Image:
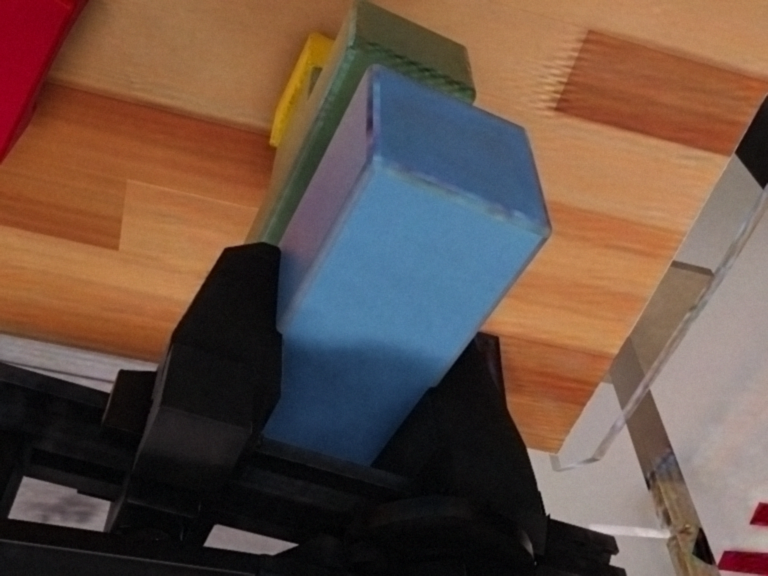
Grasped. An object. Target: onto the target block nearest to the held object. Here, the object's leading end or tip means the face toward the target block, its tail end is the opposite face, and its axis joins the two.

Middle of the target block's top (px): (334, 227)
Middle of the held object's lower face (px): (342, 282)
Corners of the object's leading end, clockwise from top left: (371, 57), (530, 127), (322, 437), (198, 401)
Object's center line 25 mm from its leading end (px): (338, 378)
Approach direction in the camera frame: [-0.02, -0.59, 0.81]
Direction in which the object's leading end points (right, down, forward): [-0.01, -0.66, 0.75]
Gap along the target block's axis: 38.3 mm
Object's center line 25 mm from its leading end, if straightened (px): (338, 369)
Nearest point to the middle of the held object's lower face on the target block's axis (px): (328, 328)
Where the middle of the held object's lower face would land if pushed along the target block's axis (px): (346, 184)

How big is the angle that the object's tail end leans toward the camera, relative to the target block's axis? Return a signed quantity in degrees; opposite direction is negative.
-5

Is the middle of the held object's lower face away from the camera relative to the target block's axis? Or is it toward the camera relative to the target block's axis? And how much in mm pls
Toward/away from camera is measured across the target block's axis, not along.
Toward, 11.5 mm

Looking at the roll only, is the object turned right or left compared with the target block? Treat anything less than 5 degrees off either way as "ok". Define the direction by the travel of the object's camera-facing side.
ok
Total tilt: 5 degrees
